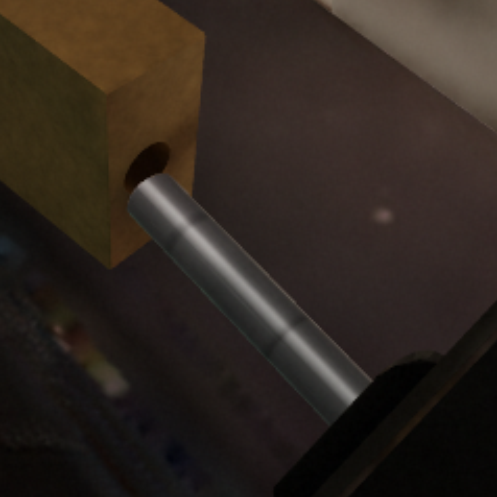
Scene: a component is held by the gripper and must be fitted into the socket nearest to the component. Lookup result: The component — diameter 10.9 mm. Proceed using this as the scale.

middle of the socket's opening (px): (147, 167)
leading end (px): (147, 192)
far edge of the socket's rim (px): (158, 177)
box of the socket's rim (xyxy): [124, 141, 170, 193]
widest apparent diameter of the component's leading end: 56 px
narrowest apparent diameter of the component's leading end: 25 px
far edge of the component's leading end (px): (157, 199)
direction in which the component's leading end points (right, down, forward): [-0.70, -0.67, 0.24]
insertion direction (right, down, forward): [-0.79, -0.57, 0.23]
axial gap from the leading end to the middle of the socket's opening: 2.7 mm
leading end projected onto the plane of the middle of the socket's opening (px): (137, 184)
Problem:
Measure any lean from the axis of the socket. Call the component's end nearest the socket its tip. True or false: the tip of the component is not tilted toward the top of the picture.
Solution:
False
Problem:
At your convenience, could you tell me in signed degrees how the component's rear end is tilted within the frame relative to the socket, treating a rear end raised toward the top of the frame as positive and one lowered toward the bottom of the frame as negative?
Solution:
-7°
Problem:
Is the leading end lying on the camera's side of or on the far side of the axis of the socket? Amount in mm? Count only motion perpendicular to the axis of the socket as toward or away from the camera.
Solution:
far side, 1.2 mm
